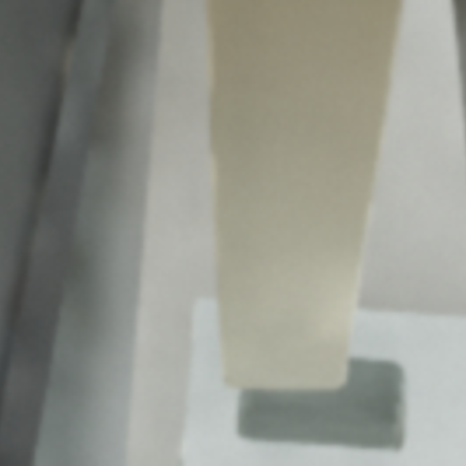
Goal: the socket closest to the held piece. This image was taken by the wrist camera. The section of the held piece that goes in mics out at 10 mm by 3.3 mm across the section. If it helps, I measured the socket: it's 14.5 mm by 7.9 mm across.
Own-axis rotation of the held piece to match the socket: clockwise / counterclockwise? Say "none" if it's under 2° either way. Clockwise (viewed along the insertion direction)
Clockwise
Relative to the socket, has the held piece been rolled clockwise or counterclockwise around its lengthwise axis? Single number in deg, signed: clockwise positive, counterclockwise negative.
-4
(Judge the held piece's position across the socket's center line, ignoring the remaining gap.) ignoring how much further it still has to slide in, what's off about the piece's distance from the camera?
it's too close
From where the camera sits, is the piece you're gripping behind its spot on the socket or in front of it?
In front
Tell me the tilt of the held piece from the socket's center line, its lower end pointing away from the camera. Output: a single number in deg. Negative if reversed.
2
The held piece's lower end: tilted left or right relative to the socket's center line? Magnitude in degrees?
0°
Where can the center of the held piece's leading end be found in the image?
(283, 369)
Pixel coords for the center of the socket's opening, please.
(322, 399)
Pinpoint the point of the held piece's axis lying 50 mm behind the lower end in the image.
(293, 117)
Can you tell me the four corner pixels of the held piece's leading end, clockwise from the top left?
(223, 349), (344, 349), (345, 389), (222, 389)
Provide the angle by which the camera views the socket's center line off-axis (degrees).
18°
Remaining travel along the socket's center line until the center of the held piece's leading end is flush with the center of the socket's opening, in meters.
0.0203 m
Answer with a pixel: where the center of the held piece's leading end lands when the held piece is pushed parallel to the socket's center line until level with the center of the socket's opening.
(280, 448)
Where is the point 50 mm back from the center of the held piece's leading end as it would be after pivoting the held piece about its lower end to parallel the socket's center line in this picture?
(295, 92)
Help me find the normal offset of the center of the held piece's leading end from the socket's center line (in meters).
0.0056 m
